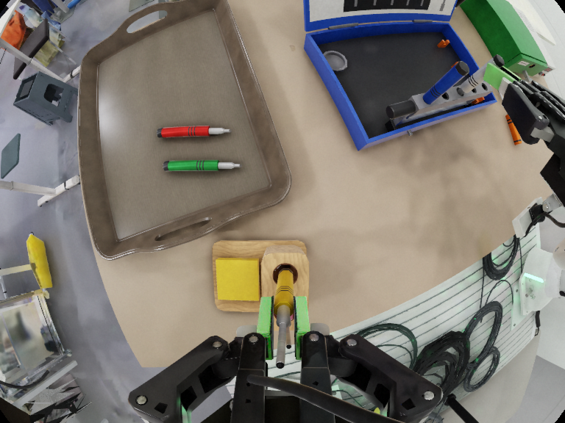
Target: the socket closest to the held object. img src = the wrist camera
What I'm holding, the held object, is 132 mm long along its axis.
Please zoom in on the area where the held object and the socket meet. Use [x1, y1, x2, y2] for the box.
[230, 220, 330, 320]
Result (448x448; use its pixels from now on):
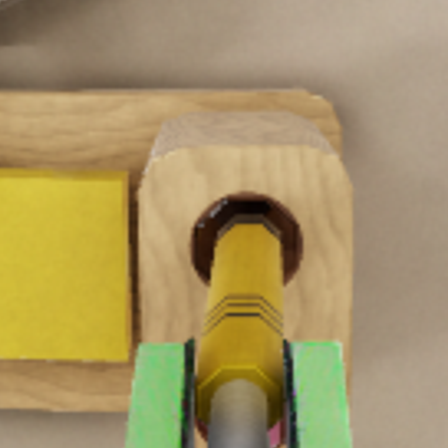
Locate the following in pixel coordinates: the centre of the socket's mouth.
(246, 247)
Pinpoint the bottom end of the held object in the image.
(249, 242)
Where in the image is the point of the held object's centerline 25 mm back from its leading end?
(246, 284)
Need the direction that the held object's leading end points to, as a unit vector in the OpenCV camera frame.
[0.03, -0.06, 1.00]
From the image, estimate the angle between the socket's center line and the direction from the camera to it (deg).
14.4
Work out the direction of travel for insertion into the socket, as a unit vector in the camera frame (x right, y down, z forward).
[-0.02, 0.02, 1.00]
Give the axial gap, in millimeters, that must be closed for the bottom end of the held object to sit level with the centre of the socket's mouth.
Can't tell exactly from nearly end-on: probably 0 to 24 mm. A side view would help.
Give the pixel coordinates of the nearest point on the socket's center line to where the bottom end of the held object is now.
(247, 251)
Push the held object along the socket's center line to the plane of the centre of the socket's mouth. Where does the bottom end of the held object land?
(248, 238)
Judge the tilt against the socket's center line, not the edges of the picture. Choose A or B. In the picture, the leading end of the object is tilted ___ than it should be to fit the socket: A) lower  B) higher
B
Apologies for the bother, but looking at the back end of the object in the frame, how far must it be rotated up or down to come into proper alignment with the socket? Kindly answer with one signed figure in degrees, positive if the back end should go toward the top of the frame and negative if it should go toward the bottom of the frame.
+4.4°
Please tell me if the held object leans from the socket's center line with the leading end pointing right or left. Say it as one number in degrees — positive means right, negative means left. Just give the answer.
3.2
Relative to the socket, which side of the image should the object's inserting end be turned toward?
Left
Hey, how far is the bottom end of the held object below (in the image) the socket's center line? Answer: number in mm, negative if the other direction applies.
-2
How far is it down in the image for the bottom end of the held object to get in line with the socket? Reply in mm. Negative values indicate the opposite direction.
2
